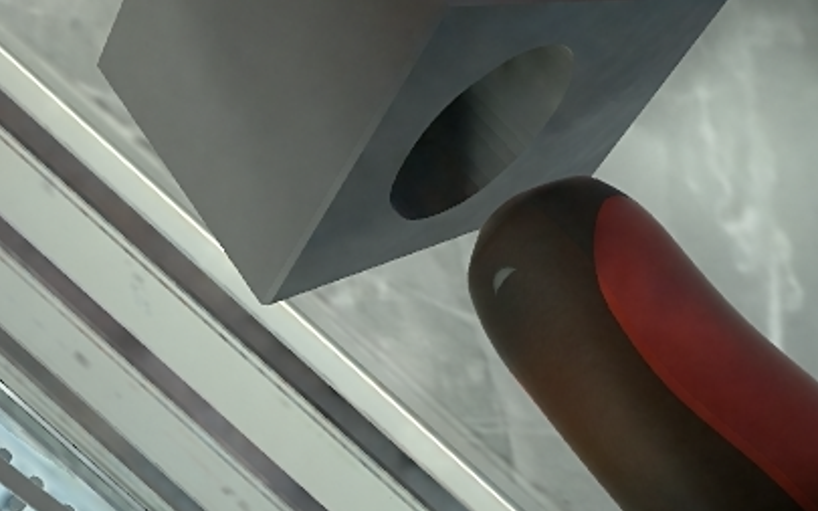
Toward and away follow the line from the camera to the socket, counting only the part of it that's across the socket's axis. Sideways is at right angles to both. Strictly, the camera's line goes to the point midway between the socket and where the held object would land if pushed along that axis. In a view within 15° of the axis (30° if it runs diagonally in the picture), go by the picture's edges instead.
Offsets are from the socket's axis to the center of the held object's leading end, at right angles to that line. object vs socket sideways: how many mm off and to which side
3.6 mm, left
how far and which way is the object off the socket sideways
3.6 mm left
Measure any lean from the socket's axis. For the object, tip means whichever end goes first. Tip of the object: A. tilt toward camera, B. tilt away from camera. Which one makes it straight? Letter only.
B
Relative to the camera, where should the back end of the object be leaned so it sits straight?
Toward the camera
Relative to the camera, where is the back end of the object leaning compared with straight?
Away from the camera
